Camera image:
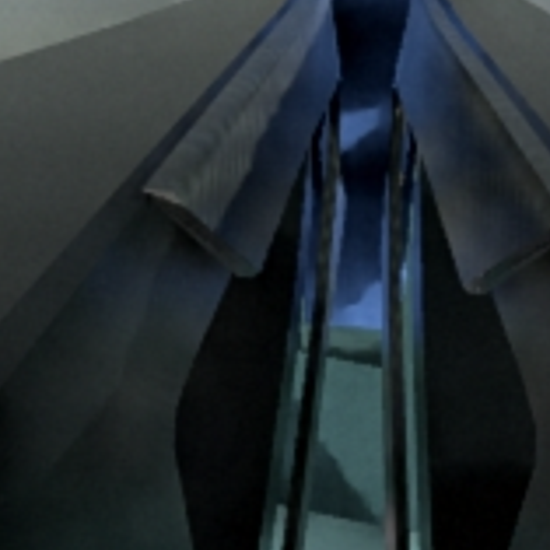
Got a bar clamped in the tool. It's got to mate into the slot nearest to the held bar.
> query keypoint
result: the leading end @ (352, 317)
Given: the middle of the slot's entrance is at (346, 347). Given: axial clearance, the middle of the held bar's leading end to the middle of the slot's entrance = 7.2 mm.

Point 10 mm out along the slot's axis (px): (350, 281)
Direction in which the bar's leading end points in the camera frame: [-0.02, 0.82, 0.57]
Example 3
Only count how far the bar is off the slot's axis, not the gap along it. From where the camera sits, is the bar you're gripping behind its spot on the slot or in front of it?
In front
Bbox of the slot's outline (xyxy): [293, 324, 398, 369]
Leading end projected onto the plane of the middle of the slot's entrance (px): (349, 363)
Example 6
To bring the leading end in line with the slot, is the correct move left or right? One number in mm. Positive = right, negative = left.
-0.4
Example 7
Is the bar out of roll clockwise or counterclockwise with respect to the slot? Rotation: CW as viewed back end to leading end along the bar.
Counterclockwise
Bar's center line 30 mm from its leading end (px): (366, 65)
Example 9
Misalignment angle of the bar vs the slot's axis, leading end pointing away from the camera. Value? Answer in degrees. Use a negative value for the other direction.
1
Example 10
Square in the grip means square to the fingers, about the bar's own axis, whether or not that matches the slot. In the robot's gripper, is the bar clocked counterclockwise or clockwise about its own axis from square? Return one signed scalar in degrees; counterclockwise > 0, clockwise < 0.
0
